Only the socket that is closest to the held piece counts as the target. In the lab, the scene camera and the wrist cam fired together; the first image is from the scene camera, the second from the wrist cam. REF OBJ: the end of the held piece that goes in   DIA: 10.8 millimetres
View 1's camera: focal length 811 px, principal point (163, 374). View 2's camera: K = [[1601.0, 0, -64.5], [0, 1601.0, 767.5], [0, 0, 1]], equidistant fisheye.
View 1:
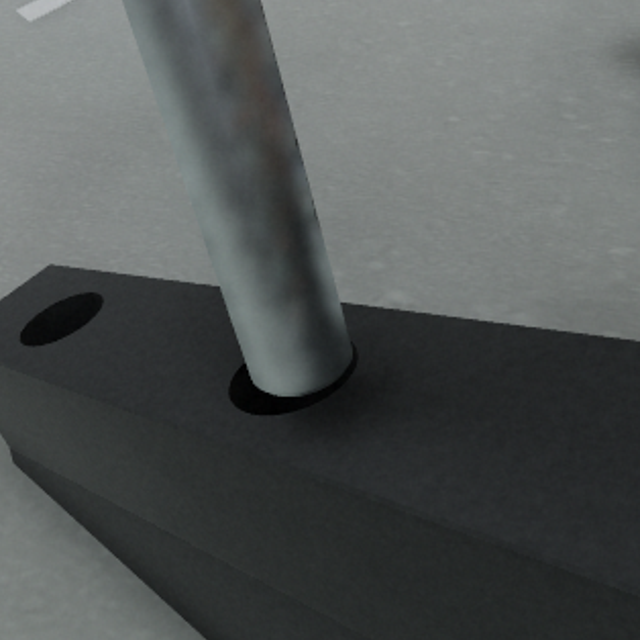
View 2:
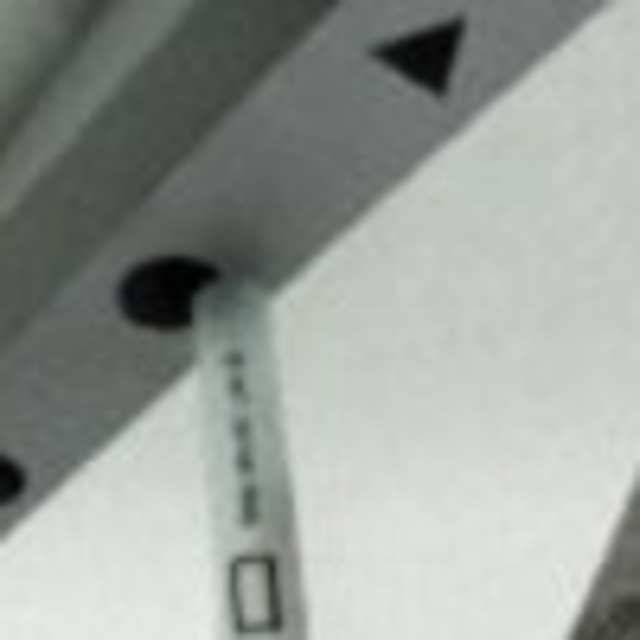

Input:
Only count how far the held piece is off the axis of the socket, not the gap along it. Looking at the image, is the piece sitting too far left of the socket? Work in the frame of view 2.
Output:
No
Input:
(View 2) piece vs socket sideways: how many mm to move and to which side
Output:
8 mm, left
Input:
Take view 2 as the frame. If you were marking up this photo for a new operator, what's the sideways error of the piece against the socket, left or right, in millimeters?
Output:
Right, 8 mm
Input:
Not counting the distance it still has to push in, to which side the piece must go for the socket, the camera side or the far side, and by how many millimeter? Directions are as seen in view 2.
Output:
To the far side, 3 mm.
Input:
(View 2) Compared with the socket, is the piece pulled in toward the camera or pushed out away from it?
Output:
Pulled in
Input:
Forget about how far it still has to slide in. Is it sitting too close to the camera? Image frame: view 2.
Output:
Yes
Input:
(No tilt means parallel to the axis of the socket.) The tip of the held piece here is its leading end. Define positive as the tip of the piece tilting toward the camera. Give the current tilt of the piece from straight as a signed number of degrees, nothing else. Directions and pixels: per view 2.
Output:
-3.9
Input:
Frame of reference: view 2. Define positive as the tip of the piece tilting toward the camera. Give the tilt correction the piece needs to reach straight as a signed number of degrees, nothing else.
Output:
3.9
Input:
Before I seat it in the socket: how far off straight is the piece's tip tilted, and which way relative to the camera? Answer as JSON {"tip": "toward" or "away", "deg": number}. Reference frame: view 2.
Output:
{"tip": "away", "deg": 3.9}
